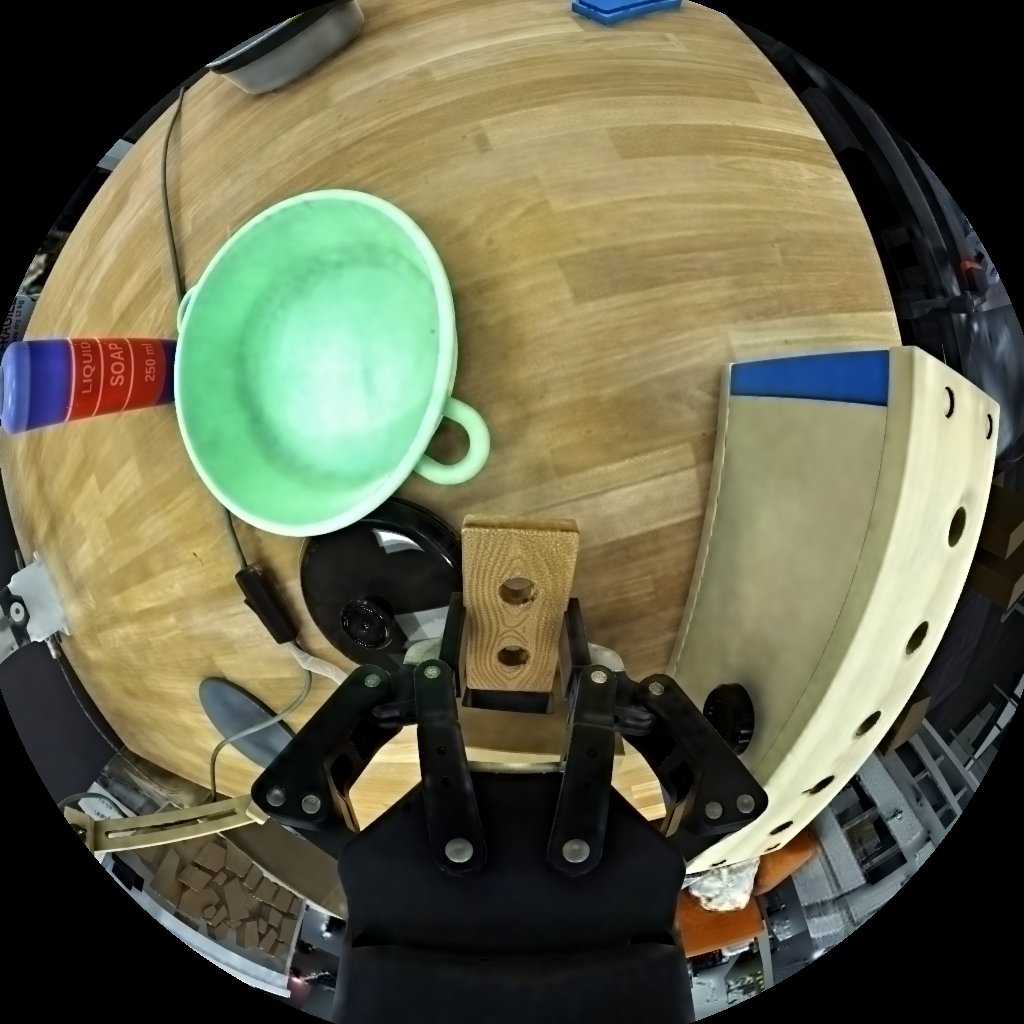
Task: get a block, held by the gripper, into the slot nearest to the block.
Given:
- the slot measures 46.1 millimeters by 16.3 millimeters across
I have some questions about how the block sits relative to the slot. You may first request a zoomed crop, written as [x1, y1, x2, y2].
[230, 430, 660, 860]
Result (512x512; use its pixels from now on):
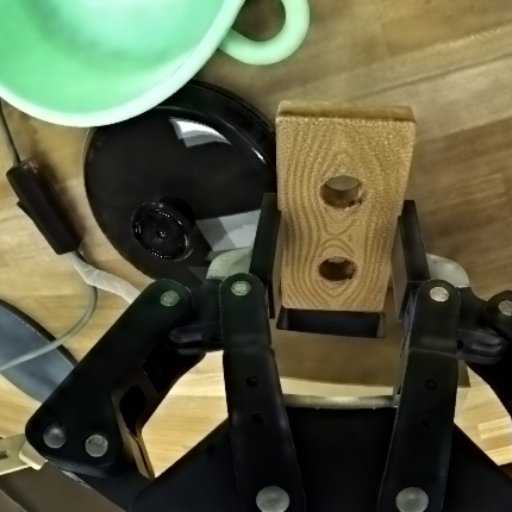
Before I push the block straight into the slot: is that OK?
Not yet. Swing the block's tail end 10° away from the camera, pivoting on its leading end. Twist it 5° clockwise, as seen from its tail end. Shift the block 18 mm away from the camera. Then push it straight in.
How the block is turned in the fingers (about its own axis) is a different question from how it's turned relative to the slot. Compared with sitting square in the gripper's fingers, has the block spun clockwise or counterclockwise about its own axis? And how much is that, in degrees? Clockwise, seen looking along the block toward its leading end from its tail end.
0°
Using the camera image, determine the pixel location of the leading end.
(332, 301)
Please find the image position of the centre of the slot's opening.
(331, 321)
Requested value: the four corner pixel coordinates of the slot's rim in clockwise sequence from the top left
(286, 305), (380, 313), (380, 337), (281, 328)
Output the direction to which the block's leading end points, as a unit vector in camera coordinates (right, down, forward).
[-0.05, 0.89, 0.45]
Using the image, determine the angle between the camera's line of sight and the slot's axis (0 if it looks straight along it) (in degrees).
44
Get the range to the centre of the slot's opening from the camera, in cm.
22.1 cm
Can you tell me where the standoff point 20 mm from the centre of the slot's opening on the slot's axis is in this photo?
(333, 291)
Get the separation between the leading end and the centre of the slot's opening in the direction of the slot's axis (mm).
30
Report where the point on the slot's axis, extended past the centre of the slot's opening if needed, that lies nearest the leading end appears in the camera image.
(335, 274)
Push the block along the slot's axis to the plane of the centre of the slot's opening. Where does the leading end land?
(329, 348)
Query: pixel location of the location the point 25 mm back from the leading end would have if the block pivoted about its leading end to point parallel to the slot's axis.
(335, 254)
